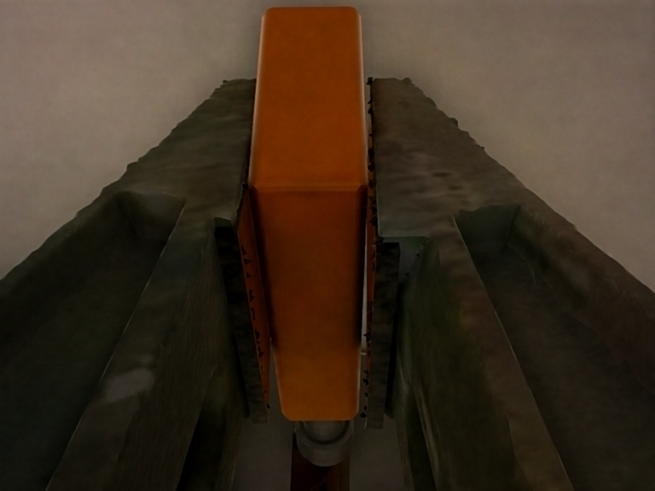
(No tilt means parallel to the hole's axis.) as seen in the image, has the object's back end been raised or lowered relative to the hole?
it's been lowered.
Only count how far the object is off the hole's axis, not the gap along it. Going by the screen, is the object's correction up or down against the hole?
The correction is up on the screen.
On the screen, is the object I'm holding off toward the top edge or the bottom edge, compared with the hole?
bottom
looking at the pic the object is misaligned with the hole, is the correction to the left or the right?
to the right
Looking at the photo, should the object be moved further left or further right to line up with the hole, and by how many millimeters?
Further right, 2.6 mm
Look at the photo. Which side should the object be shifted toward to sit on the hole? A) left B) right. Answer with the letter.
B
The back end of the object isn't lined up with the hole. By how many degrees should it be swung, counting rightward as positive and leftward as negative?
+15°
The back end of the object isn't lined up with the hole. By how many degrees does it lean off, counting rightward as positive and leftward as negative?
-15°
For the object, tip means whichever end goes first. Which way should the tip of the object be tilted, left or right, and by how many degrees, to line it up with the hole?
Left, 15 degrees
